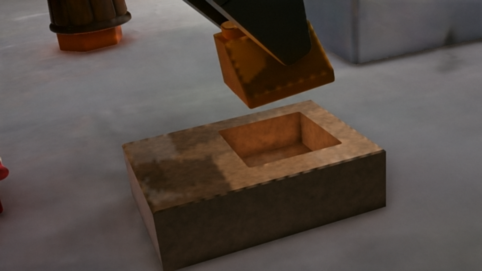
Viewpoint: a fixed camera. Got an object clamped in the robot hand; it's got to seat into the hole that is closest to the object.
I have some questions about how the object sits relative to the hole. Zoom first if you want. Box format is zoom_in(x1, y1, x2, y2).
zoom_in(160, 0, 430, 270)
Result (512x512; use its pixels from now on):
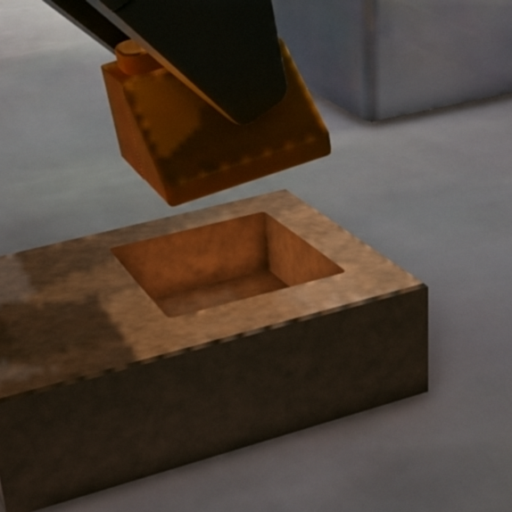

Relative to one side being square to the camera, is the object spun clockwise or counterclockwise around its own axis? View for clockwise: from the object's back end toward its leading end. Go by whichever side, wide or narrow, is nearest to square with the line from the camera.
Counterclockwise

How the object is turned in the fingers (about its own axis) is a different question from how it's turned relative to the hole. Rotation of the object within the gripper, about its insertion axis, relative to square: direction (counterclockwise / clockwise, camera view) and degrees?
clockwise, 3.3°

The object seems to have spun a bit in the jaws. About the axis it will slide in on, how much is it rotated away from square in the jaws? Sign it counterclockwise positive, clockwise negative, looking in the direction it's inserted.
-3.3°

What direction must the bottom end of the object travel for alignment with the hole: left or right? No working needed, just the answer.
Left

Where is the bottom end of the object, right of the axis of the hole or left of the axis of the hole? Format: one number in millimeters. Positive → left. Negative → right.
-1.6

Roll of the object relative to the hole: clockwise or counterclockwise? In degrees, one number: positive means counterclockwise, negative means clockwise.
-2.2

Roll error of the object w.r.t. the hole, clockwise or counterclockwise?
Clockwise

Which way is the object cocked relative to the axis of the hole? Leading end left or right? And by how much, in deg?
5.9° right

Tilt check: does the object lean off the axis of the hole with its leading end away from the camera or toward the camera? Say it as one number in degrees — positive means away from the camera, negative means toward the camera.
2.9

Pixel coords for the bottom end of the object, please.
(221, 155)

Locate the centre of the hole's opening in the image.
(221, 259)

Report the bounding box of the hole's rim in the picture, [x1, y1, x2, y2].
[107, 210, 347, 318]

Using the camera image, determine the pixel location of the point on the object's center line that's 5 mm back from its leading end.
(216, 131)

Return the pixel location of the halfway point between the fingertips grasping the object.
(223, 102)

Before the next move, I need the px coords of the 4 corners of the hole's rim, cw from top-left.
(107, 248), (265, 210), (347, 271), (168, 318)

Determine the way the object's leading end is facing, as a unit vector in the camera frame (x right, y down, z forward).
[0.20, 0.87, 0.45]

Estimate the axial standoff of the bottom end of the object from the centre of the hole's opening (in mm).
21.4

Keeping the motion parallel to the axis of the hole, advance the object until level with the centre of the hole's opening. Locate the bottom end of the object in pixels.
(229, 256)

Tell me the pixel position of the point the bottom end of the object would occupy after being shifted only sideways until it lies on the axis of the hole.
(212, 158)

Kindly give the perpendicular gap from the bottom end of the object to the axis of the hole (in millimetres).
1.9
